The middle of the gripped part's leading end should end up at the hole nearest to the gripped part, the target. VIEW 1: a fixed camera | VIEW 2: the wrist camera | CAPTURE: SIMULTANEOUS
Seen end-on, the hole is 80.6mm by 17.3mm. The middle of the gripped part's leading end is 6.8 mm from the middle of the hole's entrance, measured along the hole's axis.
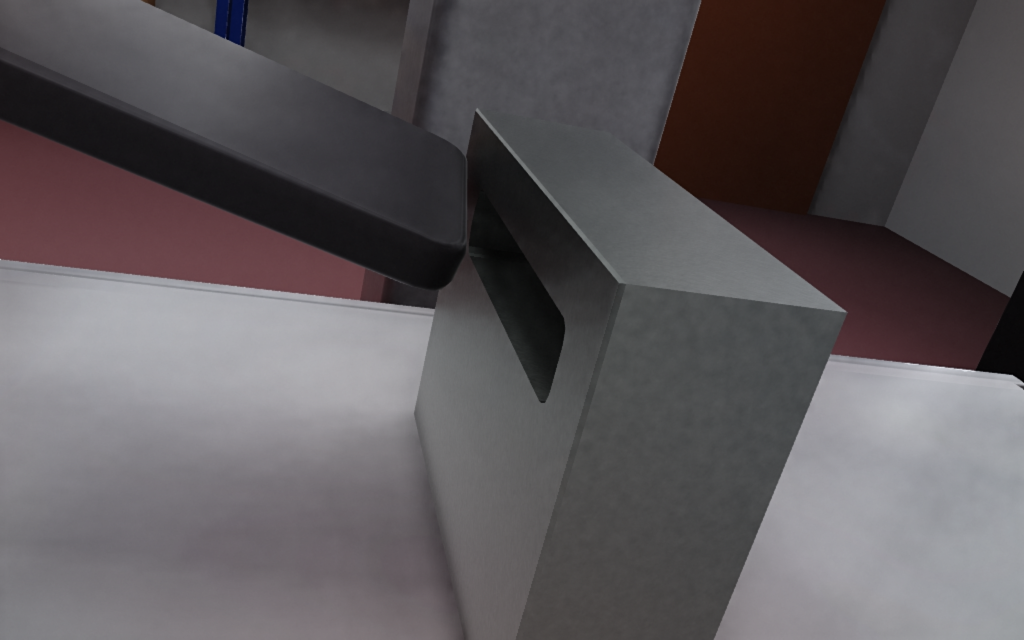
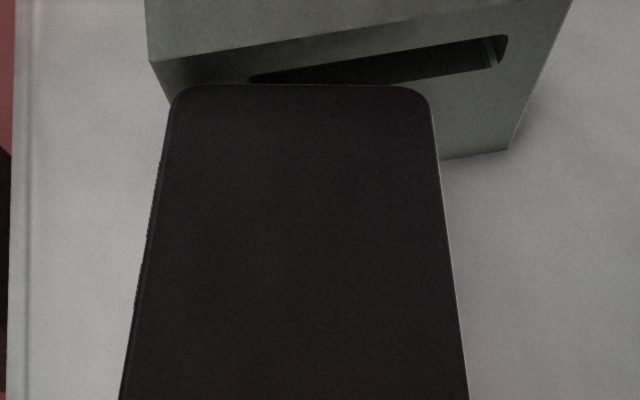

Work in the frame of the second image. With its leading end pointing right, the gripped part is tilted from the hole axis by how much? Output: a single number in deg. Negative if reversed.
7

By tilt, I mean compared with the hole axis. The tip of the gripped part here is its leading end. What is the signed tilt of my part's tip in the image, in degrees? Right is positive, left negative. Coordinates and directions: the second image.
7°

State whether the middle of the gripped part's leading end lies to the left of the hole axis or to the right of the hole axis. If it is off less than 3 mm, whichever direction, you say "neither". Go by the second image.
left

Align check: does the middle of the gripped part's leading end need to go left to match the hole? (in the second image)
no

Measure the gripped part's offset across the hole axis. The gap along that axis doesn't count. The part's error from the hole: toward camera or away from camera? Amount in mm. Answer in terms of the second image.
Toward camera, 7 mm.

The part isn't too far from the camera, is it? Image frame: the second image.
No, it isn't.

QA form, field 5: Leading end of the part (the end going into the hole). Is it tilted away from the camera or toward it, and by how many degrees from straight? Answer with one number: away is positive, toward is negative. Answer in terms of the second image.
14°

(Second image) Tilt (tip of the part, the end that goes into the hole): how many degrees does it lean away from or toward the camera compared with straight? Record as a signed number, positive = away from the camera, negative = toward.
14°

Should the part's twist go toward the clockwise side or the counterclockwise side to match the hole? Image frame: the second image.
counterclockwise

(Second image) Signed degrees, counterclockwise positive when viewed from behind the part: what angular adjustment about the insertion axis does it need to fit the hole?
+5
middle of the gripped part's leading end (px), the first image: [461, 215]
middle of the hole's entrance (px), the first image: [506, 278]
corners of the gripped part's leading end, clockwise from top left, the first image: [470, 154], [472, 252], [450, 295], [454, 188]
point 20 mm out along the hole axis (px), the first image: [414, 267]
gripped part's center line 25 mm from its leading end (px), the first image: [361, 172]
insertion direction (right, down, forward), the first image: [0.95, 0.11, 0.29]
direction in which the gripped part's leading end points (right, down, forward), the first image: [0.90, 0.37, 0.24]
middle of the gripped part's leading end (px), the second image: [300, 94]
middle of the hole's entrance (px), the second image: [375, 71]
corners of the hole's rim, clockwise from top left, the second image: [241, 77], [511, 32], [499, 66], [249, 108]
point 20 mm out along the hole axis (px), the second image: [389, 128]
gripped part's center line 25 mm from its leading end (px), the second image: [299, 159]
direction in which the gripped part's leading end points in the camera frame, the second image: [-0.01, -0.80, 0.59]
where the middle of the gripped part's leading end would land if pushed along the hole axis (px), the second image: [297, 75]
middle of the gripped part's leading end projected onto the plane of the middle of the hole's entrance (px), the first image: [489, 219]
